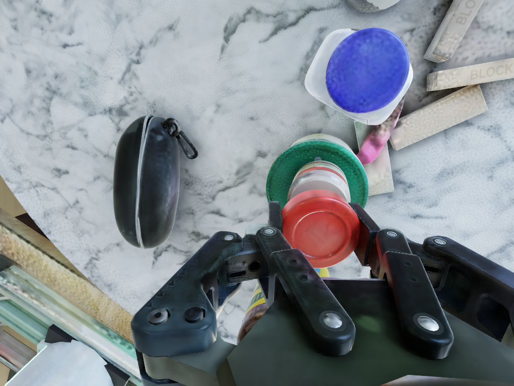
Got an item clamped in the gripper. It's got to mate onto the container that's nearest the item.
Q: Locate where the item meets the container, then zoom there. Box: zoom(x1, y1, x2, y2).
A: zoom(270, 140, 390, 260)
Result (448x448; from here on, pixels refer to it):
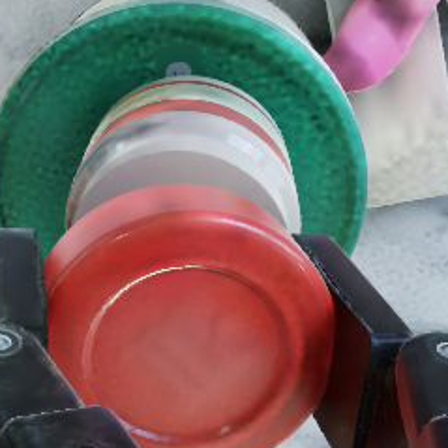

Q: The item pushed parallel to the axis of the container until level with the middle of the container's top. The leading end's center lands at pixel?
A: (176, 254)

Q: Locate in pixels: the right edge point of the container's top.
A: (292, 268)

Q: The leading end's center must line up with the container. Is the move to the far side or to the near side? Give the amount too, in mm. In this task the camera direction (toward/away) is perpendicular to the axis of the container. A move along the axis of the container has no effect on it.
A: 0.3 mm to the far side

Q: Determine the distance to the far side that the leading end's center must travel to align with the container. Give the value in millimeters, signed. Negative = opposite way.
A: 0.3

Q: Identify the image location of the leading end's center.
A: (170, 314)

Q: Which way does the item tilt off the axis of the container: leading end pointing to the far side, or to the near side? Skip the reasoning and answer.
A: near side

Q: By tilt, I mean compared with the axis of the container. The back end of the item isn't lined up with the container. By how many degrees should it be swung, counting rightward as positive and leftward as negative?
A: -12°

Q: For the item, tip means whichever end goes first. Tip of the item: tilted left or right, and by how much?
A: Left by 12°

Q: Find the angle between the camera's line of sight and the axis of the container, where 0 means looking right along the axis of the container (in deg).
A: 21

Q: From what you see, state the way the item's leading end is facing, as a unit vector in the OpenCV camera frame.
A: [0.03, -0.35, 0.93]

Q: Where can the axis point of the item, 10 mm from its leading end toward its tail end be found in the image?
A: (181, 345)

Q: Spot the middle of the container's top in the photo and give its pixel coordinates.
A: (176, 255)
